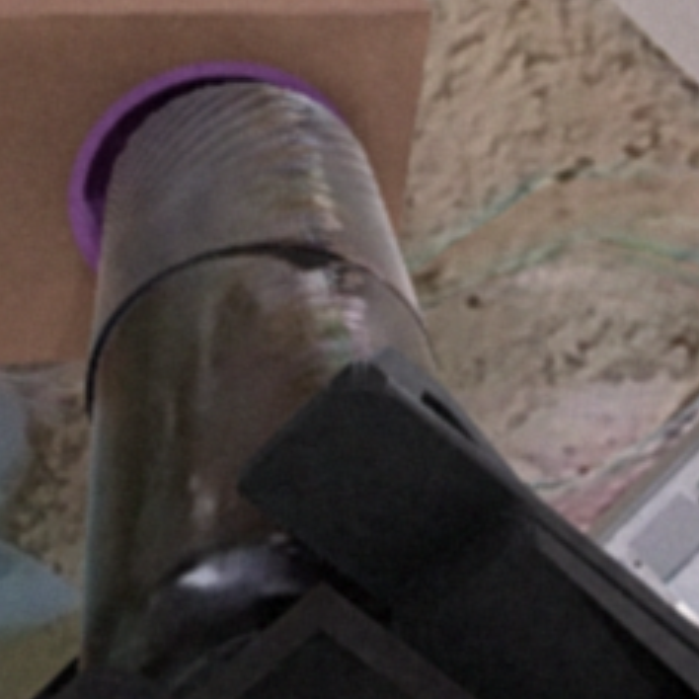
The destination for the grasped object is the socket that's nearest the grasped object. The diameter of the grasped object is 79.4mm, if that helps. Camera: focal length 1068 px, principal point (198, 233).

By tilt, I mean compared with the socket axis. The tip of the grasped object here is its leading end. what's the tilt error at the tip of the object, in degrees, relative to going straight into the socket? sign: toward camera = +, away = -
-6°

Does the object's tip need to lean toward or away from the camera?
It needs to lean toward the camera.

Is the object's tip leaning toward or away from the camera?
It's leaning away from the camera.

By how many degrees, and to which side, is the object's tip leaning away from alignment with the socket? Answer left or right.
5 degrees, right

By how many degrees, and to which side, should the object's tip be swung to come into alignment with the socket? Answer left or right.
5 degrees, left

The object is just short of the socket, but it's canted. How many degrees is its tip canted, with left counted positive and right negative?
-5°

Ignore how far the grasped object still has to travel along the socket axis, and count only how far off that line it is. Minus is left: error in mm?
6.0 mm
